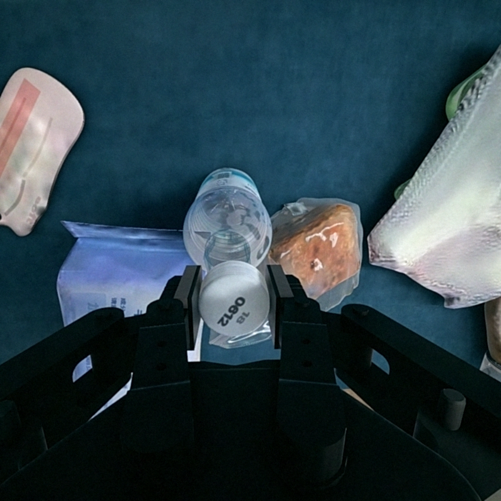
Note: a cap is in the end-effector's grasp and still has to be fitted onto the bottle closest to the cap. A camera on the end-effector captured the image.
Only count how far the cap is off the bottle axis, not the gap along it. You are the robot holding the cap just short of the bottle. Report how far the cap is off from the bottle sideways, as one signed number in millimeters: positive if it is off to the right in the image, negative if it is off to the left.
+3.3 mm

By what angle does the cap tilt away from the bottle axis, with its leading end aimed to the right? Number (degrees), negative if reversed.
0

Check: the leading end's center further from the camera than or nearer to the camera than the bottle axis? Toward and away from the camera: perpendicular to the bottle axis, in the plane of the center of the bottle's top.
Further

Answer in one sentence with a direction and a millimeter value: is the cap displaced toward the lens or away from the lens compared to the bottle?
It is displaced 4.0 mm away from the lens.

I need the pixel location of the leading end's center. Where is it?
[234, 289]

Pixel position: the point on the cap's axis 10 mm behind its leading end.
[234, 300]

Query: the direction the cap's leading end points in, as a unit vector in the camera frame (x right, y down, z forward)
[-0.05, -0.36, 0.93]

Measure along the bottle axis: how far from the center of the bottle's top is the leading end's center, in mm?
23.4 mm

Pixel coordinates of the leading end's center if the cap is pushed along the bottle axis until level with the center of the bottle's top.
[233, 268]
